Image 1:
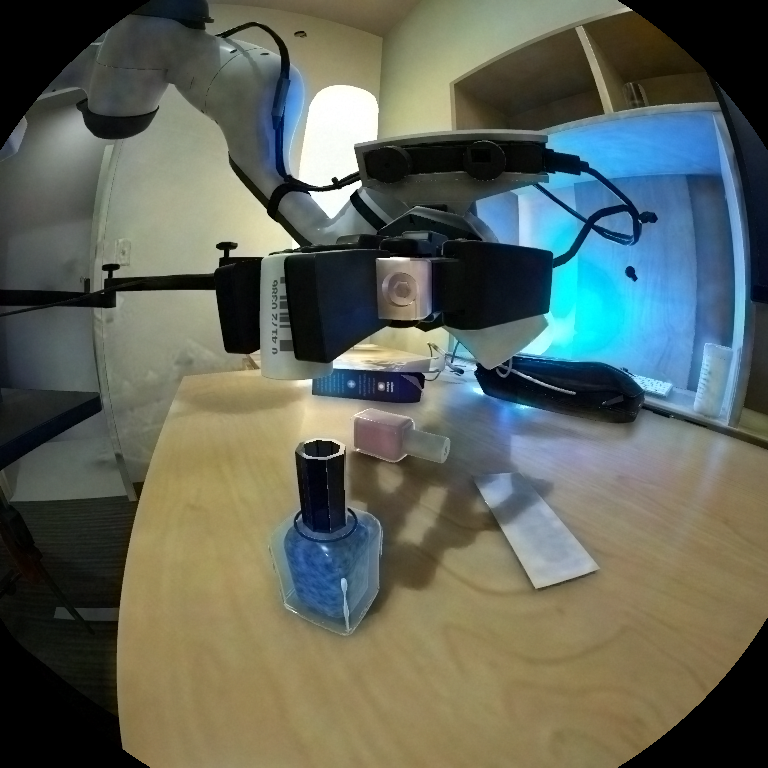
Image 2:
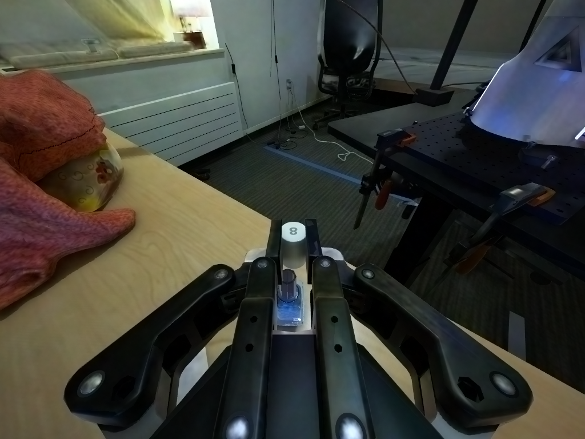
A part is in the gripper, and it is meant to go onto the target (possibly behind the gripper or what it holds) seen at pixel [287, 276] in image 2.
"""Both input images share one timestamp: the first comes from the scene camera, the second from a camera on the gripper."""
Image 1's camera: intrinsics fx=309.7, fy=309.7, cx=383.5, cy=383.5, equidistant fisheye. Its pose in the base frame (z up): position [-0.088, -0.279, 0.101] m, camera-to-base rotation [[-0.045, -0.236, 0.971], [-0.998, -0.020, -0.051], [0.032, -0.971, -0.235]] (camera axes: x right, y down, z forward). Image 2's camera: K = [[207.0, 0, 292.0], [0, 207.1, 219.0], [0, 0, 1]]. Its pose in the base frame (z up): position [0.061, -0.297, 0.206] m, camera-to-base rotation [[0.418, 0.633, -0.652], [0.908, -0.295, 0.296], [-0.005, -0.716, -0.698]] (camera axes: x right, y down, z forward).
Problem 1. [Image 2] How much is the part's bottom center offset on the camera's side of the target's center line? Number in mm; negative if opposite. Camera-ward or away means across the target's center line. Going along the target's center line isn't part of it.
-2.2

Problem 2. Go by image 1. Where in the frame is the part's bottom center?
(297, 372)

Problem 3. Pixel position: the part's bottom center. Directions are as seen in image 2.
(293, 258)

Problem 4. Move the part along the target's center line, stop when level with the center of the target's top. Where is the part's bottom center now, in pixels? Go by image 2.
(293, 273)

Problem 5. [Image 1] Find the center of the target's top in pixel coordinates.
(320, 448)

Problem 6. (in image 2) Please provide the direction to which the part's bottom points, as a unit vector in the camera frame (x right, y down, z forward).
[0.01, 0.72, 0.69]

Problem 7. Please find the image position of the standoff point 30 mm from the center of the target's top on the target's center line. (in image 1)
(318, 331)

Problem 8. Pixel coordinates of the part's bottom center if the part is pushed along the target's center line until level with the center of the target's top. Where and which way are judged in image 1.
(300, 447)

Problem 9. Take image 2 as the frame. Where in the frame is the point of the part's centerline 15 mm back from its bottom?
(293, 244)
